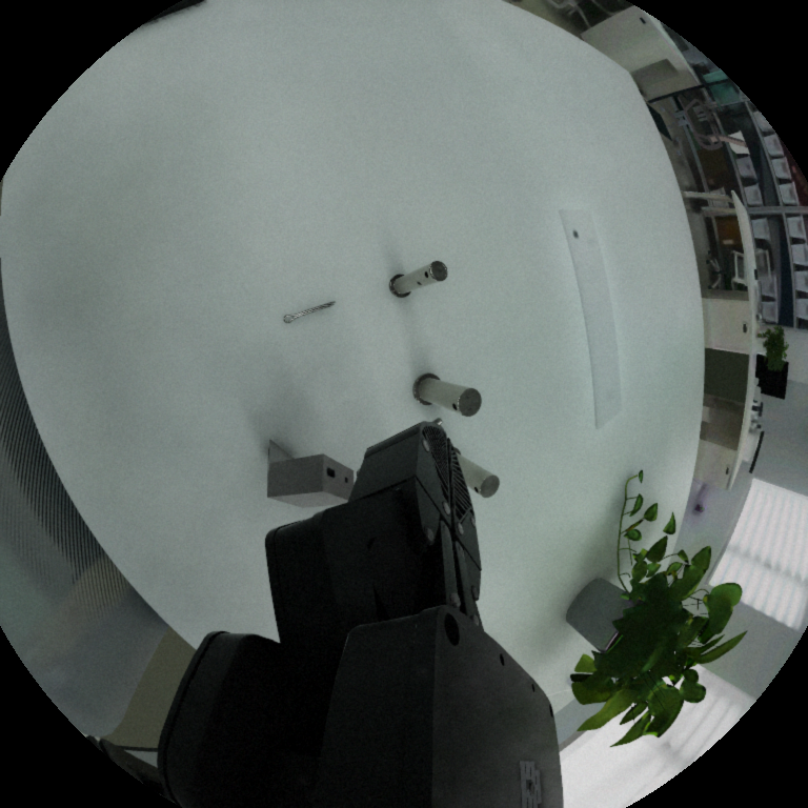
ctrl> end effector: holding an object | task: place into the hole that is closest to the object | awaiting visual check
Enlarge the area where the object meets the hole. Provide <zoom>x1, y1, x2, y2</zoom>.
<zoom>290, 420, 400, 530</zoom>
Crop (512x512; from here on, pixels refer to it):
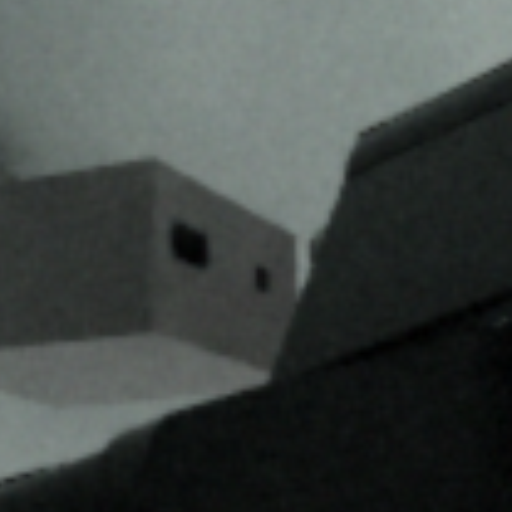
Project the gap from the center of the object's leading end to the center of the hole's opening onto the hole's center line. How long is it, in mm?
17.5 mm
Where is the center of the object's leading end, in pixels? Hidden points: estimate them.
(313, 265)
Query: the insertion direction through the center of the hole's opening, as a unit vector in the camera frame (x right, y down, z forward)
[-0.94, 0.22, 0.25]
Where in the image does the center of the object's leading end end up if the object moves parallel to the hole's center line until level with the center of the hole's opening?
(179, 283)
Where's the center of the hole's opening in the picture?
(190, 245)
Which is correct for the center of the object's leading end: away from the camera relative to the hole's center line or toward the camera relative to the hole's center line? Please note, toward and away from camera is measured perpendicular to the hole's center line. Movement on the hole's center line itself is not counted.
toward
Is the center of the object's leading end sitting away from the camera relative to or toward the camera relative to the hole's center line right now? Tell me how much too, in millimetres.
toward, 3.9 mm
